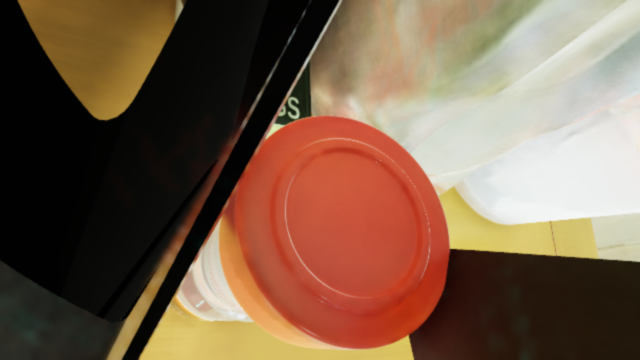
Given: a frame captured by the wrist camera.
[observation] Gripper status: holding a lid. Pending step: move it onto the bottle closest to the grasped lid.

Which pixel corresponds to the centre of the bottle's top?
(274, 252)

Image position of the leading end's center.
(316, 242)

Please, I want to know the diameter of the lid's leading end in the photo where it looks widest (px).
200 px

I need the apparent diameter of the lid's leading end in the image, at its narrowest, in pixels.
175 px

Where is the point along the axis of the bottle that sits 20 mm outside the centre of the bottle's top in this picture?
(297, 245)

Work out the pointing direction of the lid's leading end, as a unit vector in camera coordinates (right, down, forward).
[-0.42, 0.37, 0.83]

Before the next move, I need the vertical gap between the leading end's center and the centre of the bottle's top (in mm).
50 mm

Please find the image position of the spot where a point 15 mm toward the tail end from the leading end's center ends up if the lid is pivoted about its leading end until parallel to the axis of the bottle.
(347, 233)

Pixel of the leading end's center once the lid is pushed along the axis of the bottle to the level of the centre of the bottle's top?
(251, 261)

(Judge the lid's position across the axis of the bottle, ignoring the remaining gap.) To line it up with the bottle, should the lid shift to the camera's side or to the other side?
the other side

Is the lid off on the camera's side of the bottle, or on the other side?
the camera's side

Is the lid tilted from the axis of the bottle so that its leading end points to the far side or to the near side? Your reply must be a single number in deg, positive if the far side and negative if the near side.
1.4

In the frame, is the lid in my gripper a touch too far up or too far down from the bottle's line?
down

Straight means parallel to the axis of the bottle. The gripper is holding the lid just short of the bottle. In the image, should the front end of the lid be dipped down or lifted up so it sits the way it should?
up

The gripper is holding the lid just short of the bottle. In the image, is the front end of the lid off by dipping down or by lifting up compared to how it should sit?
down

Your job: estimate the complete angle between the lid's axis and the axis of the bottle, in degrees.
7.1°
